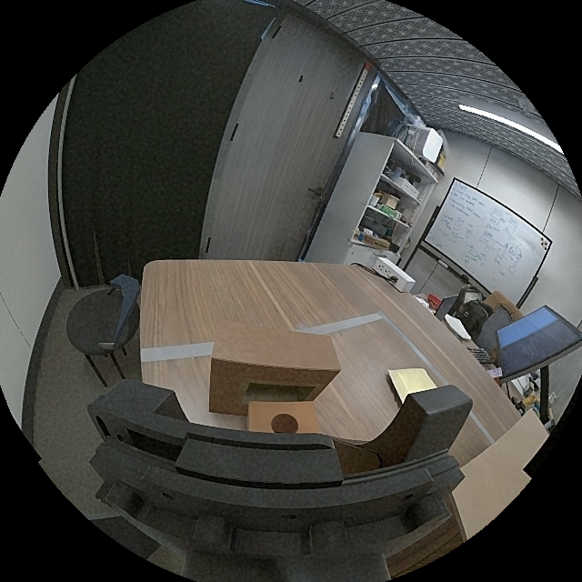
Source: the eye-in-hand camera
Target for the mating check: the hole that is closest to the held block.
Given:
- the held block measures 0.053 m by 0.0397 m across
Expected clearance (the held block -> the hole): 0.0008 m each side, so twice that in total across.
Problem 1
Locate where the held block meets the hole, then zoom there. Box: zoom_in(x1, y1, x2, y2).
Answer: zoom_in(220, 320, 360, 460)
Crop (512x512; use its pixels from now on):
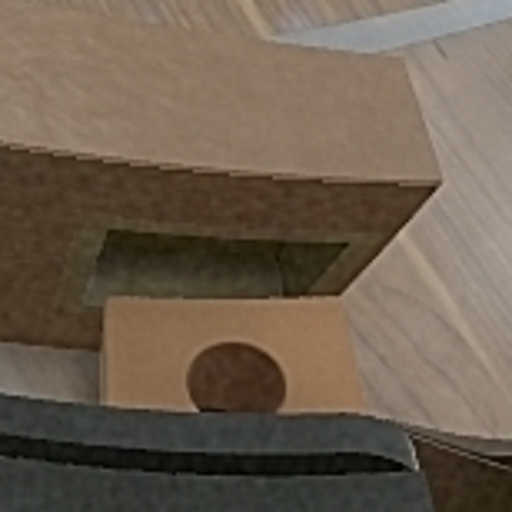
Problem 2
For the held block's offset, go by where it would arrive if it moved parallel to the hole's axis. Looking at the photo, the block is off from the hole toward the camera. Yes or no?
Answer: No
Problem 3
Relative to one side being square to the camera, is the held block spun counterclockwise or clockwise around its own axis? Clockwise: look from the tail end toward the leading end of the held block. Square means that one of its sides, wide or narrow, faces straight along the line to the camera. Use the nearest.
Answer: clockwise
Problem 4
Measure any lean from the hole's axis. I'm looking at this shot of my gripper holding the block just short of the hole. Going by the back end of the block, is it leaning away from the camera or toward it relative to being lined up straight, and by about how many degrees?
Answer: Toward the camera, 6°
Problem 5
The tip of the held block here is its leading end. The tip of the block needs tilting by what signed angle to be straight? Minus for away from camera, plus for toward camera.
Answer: +6°
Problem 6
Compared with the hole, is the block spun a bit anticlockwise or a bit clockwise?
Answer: anticlockwise
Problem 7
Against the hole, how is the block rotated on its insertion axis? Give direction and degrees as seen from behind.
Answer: Anticlockwise 7°
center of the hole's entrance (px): (209, 278)
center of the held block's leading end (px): (214, 337)
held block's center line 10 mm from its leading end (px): (217, 373)
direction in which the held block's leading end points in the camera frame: [-0.12, -0.50, 0.86]
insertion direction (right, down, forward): [-0.12, -0.59, 0.80]
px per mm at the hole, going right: 4.3
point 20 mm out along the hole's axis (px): (217, 356)
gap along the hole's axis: 10.9 mm
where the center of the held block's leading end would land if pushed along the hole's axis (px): (210, 297)
